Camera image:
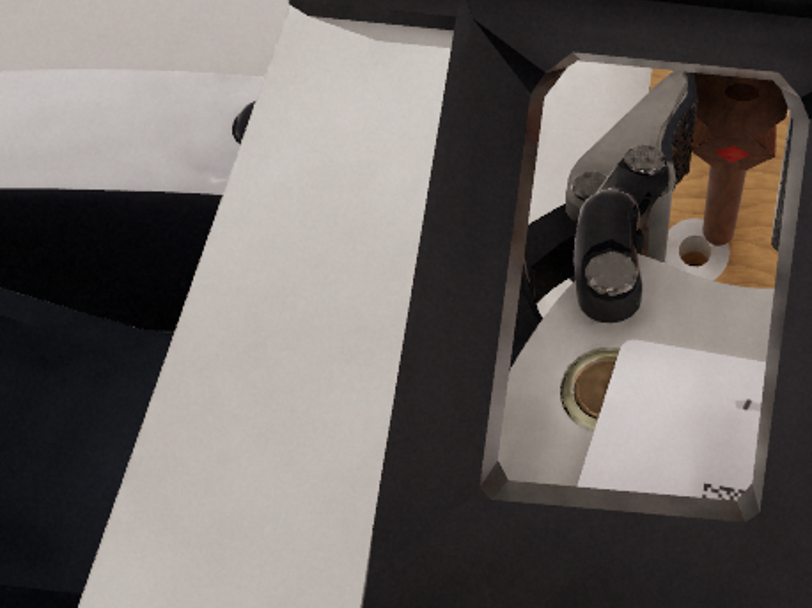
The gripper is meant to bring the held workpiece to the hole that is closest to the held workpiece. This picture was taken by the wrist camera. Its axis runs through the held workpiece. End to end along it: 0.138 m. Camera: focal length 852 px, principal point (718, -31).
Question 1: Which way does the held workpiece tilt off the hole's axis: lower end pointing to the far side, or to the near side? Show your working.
Lower end at (717, 233)
50 mm back along its center line: (727, 173)
If it were straight, that would be at (728, 159)
The difference has a component of 13.2 px to the near side
At about 2.96 px/mm, that's 13.2 / 2.96 = 4.5 mm
Its upper end leans asin(4.5 / 50) = 5° that way, so its lower end points to the far side
=> far side

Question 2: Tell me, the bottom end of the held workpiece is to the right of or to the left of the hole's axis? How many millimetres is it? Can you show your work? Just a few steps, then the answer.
Lower end at (717, 233), hole at (695, 250)
Gap along the axis ≈ 5.7 mm
Pushed straight in, it lands at (716, 241)
Its miss has a component of 20.4 px right
Scale that way ≈ 2.87 px/mm
Offset = 20.4 / 2.87 = 7.1 mm
=> 7.1 mm right

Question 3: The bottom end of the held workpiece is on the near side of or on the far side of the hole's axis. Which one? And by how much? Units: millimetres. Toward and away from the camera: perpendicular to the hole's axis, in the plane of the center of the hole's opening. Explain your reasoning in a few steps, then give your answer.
Lower end at (717, 233), hole at (695, 250)
Gap along the axis ≈ 5.7 mm
Pushed straight in, it lands at (716, 241)
Its miss has a component of 12.4 px to the far side
Scale that way ≈ 2.73 px/mm
Offset = 12.4 / 2.73 = 4.5 mm
=> 4.5 mm to the far side

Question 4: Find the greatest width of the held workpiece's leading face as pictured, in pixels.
28

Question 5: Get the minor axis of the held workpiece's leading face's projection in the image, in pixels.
27

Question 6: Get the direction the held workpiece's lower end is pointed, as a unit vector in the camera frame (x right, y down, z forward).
[-0.06, 0.61, 0.79]
